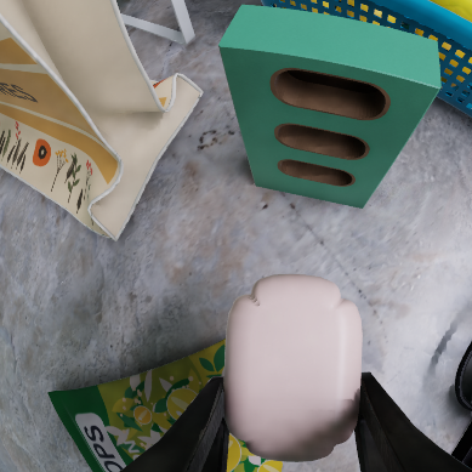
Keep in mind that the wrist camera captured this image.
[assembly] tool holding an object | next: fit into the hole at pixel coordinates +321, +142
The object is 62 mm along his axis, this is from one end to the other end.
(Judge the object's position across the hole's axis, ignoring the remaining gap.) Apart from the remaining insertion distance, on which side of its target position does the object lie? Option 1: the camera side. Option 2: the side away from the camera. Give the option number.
1

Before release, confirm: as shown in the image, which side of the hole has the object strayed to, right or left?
Right

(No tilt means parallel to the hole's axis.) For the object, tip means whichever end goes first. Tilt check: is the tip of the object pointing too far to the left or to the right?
left

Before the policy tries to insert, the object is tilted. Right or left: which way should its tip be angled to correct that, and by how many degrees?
Right, 10 degrees
